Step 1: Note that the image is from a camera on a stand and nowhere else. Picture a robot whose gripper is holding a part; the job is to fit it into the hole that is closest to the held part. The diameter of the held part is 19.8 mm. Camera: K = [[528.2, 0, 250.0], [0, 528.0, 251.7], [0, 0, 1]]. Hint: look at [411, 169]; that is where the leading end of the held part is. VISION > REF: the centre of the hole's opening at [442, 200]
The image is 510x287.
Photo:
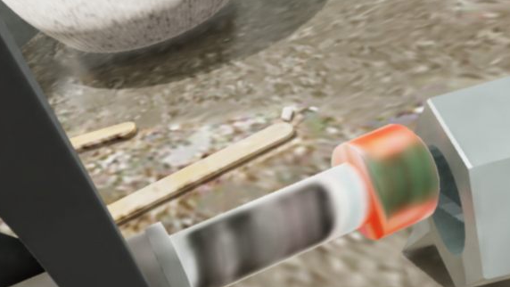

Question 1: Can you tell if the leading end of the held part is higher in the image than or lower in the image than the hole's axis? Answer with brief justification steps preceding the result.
Leading end at [411, 169], hole at [442, 200]
Gap along the axis ≈ 4.1 mm
Pushed straight in, it lands at [432, 164]
Its miss has a component of 38.3 px up in the image
Scale that way ≈ 5.03 px/mm
Offset = 38.3 / 5.03 = 7.6 mm
=> Higher

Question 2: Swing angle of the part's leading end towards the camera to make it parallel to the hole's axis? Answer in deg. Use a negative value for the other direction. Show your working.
If it were straight, the part would be seen about 77° from end-on
It's seen about 60° from end-on
Its tail end leans 77 - 60 = 17° closer to the camera, so its leading end points farther from the camera
=> 17
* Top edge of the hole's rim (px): [428, 144]
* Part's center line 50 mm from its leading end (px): [180, 268]
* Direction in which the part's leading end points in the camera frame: [0.90, -0.39, 0.19]
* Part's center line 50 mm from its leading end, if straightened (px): [174, 232]
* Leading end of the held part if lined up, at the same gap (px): [421, 206]
